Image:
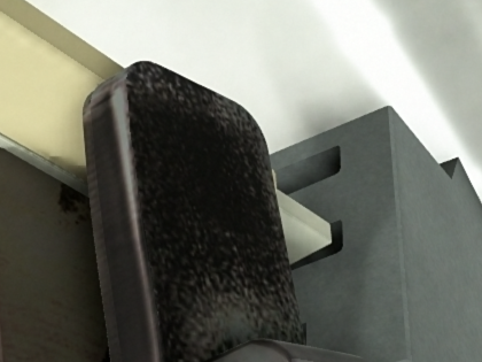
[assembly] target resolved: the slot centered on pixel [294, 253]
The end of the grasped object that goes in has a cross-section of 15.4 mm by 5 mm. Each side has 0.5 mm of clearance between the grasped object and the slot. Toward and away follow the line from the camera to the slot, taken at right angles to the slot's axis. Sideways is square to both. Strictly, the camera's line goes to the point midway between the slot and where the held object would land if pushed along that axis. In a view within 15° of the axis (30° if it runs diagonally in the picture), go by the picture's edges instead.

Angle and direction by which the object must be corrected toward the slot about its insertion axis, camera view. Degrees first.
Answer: 3° clockwise
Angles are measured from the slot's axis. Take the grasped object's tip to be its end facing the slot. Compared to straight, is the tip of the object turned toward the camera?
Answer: Yes
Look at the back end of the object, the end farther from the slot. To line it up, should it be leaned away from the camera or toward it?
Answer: Toward it
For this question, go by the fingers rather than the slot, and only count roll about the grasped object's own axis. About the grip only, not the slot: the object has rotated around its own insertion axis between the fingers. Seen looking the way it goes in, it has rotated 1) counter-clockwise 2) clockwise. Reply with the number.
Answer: 1
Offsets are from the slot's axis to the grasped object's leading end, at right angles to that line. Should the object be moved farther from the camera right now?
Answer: Yes
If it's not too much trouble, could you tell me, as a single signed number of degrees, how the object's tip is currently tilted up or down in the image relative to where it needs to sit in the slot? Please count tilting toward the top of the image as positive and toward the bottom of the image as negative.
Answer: +7°
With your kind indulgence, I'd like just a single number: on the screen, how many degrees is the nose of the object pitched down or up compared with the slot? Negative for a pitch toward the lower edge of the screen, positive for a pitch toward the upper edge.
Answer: +7°
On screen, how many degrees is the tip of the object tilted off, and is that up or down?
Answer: 7°, up
